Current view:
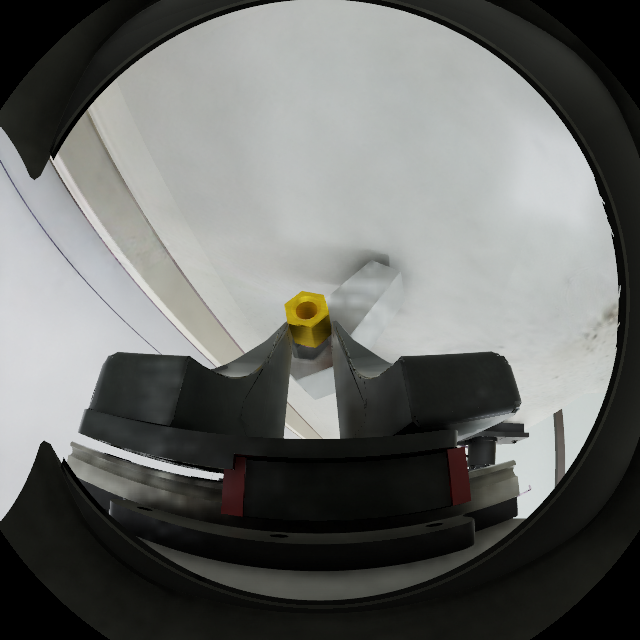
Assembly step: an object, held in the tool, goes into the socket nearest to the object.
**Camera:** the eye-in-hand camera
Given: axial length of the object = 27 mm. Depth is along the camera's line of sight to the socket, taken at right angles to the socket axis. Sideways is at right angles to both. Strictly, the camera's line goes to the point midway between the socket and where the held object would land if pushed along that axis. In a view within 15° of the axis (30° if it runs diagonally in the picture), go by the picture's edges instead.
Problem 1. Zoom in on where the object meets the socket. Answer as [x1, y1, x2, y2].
[270, 310, 370, 410]
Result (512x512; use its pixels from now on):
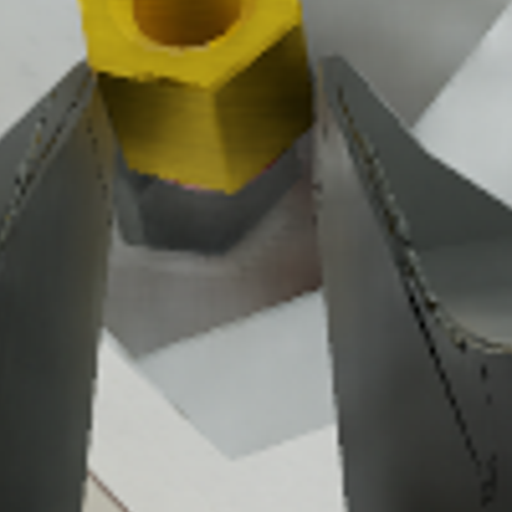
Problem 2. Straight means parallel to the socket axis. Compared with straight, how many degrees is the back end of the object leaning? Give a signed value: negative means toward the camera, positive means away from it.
-11°
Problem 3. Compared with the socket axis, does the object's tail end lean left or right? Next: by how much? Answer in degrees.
9 degrees right
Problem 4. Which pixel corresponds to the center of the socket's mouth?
[201, 166]
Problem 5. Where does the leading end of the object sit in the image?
[215, 123]
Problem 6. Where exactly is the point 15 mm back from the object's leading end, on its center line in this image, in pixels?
[199, 54]
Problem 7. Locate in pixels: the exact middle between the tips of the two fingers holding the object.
[208, 45]
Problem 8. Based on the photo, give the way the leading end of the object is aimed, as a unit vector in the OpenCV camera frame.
[0.09, 0.55, 0.83]
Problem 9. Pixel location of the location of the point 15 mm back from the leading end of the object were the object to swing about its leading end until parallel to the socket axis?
[168, 48]
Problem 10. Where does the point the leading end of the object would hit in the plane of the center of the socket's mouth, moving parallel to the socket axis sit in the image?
[235, 154]
